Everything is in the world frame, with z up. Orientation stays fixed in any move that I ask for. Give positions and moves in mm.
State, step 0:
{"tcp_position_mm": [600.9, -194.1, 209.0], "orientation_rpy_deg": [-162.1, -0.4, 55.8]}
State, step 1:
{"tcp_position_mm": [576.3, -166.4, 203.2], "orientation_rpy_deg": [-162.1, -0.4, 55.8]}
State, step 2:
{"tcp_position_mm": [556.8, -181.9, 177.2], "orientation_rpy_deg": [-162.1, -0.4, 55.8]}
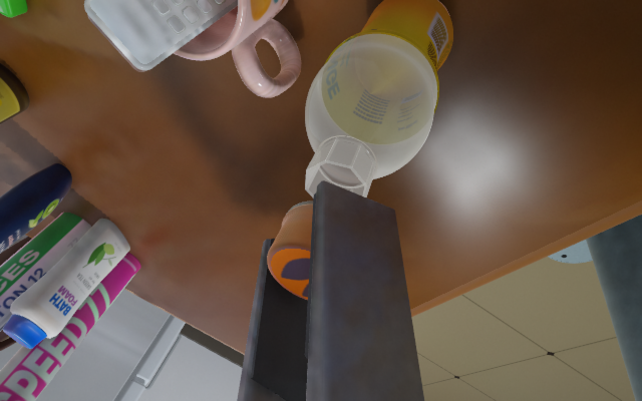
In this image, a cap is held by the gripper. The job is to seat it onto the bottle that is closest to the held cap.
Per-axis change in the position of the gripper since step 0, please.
[-44.1, 12.2, -31.8]
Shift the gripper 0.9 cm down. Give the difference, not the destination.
[0.0, 0.0, -9.0]
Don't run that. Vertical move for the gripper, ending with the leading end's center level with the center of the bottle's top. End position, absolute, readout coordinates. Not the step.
[556.8, -181.9, 152.4]
